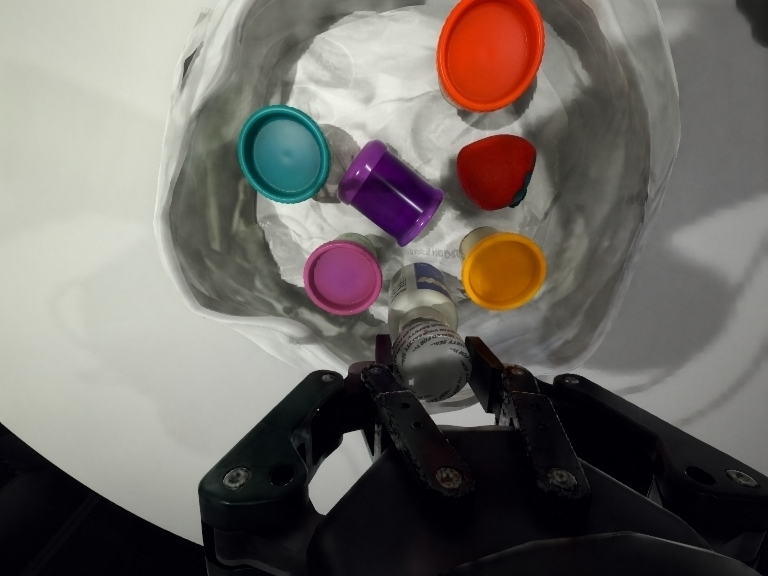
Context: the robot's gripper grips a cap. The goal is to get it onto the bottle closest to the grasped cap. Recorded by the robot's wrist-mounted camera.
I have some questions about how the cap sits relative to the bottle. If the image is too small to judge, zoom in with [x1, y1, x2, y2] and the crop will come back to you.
[360, 290, 480, 410]
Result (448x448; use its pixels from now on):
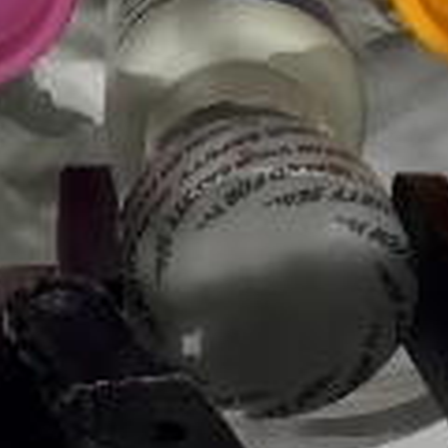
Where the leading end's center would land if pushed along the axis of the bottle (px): [238, 164]
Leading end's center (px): [248, 228]
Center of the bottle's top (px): [244, 190]
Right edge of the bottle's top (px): [349, 176]
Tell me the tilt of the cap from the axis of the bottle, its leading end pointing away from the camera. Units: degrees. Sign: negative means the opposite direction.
0
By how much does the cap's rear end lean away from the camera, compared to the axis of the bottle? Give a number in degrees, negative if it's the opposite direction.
0
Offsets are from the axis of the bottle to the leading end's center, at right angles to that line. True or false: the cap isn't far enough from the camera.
True
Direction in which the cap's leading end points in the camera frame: [-0.03, -0.37, 0.93]
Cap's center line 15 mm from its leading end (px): [265, 291]
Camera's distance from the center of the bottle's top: 19.3 cm
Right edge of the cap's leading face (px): [376, 206]
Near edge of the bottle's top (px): [231, 99]
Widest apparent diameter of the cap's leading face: 257 px
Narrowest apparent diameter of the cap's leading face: 217 px
